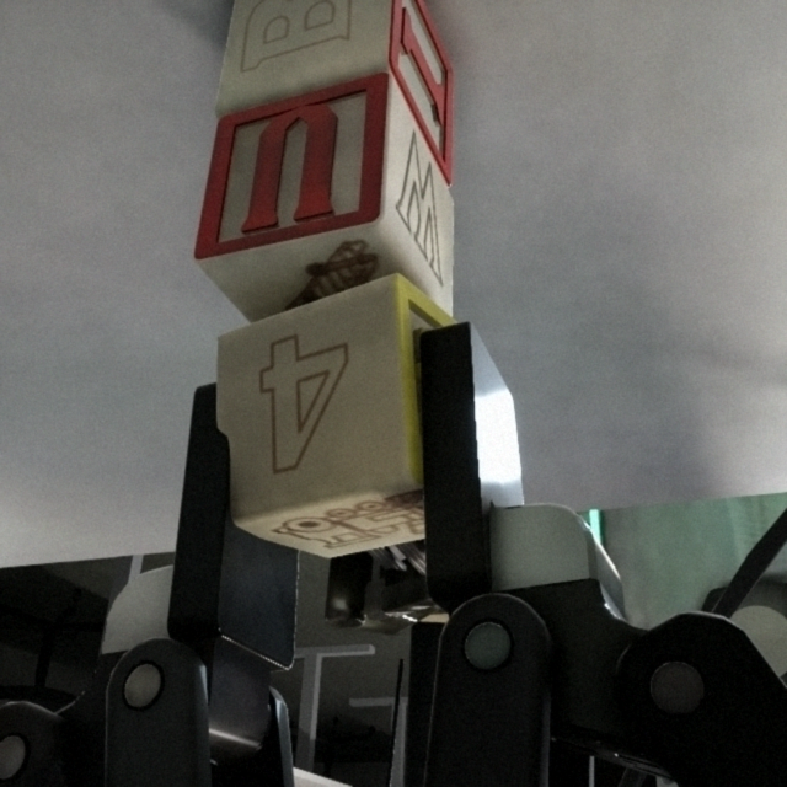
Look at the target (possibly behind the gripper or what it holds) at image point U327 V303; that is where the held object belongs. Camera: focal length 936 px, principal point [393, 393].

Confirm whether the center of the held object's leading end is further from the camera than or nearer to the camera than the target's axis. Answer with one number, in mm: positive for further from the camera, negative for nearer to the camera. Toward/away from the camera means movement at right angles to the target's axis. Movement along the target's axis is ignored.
0.4
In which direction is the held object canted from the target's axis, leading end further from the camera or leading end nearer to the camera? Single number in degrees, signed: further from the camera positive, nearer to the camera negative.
-6
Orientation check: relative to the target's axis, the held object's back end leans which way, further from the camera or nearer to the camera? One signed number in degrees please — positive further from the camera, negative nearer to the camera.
6
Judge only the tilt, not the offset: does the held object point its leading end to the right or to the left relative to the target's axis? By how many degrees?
left, 7°
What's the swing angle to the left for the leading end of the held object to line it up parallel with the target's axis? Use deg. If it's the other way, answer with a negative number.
-7
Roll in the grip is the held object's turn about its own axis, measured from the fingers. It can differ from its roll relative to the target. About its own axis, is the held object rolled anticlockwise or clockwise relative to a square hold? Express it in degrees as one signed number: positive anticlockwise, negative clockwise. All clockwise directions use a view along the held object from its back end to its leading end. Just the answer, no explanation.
8
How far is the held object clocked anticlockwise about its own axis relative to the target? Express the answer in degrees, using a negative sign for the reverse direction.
9
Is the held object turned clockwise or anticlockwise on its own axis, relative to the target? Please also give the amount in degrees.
anticlockwise, 9°
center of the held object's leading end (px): [354, 336]
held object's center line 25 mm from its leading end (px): [364, 497]
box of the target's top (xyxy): [189, 221, 452, 367]
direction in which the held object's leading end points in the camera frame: [-0.07, -0.92, 0.39]
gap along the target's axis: 5.3 mm
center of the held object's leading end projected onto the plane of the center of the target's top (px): [356, 307]
